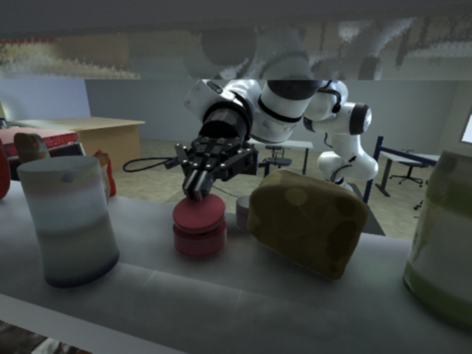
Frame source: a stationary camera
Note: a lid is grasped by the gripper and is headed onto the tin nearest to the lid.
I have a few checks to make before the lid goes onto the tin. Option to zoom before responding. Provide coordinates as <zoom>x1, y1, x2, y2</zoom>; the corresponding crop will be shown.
<zoom>130, 170, 230, 270</zoom>
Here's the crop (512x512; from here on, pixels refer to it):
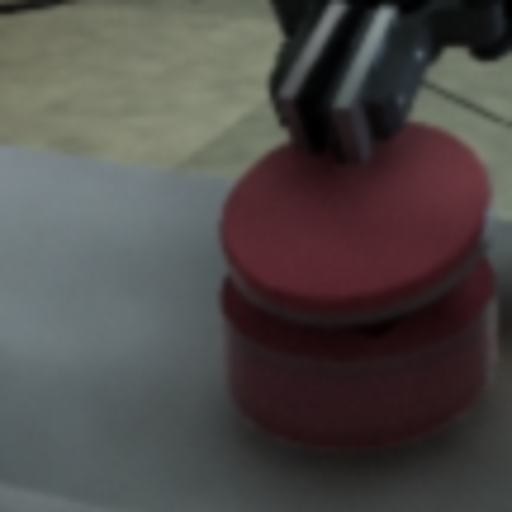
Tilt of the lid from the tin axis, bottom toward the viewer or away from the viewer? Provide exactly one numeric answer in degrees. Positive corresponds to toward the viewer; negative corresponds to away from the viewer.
-14
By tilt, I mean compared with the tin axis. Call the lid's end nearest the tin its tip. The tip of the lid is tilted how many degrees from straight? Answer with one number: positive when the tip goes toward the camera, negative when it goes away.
-14°
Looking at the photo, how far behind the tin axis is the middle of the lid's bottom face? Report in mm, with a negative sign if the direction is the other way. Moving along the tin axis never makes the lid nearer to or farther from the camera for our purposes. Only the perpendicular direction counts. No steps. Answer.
6.5
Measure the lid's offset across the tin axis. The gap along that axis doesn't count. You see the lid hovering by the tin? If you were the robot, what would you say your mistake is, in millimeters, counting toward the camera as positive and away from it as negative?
-6.5 mm
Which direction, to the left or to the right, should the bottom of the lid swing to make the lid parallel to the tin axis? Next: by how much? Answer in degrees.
left, 7°
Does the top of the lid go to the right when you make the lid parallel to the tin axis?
yes
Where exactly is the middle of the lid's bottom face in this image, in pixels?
[361, 224]
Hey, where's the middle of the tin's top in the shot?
[360, 280]
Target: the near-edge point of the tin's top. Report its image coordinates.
[362, 361]
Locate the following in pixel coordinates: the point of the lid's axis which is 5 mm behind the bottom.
[358, 209]
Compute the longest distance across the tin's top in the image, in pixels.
276 px
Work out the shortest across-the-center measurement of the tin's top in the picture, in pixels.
142 px
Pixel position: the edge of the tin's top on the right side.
[495, 272]
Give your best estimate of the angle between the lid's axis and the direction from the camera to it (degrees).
48°
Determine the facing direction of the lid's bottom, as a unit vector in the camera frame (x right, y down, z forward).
[0.05, 0.83, 0.55]
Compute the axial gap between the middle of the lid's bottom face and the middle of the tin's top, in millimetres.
12.1 mm
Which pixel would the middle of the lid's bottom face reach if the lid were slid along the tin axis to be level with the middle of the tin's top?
[362, 267]
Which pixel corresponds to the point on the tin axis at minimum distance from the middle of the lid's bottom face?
[359, 237]
